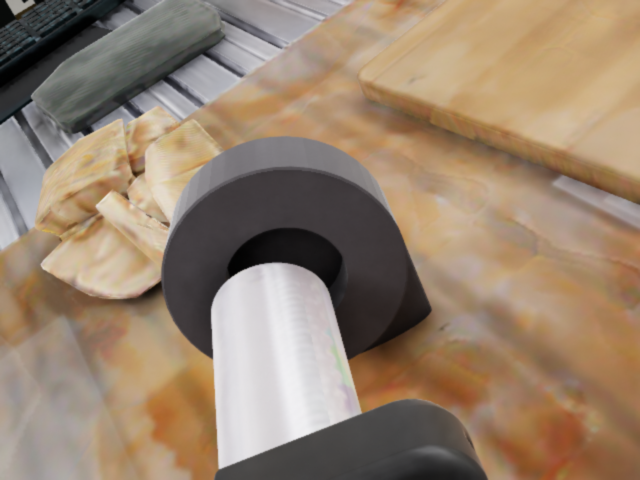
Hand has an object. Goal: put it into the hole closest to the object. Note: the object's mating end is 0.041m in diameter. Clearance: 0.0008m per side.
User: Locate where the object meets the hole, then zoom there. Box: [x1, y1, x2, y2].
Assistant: [60, 140, 380, 460]
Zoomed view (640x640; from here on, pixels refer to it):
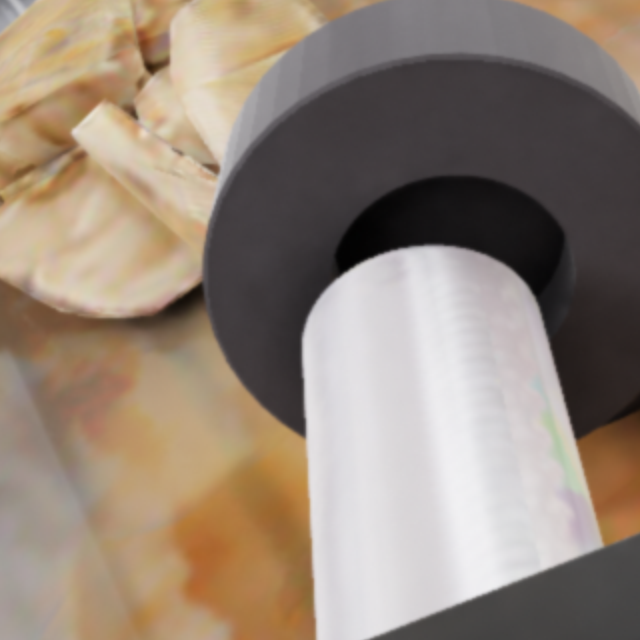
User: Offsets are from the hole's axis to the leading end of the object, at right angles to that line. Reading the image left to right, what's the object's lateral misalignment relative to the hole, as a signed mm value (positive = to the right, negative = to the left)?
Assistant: -6.0 mm
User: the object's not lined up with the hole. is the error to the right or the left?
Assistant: to the left
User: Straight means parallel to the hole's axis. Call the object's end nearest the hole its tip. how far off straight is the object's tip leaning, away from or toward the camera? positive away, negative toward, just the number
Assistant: -8.0°
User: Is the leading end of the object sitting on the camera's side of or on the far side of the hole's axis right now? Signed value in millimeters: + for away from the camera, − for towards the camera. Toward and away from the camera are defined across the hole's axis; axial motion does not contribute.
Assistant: +5.9
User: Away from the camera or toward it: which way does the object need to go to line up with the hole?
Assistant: toward
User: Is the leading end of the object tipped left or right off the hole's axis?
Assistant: left
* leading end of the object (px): [422, 336]
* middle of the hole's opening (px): [453, 283]
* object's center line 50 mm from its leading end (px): [460, 570]
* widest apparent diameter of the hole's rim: 245 px
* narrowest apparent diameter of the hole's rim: 206 px
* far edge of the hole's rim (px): [460, 383]
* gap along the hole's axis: 6.6 mm
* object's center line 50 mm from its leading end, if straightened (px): [433, 539]
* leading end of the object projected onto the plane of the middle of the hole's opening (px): [421, 314]
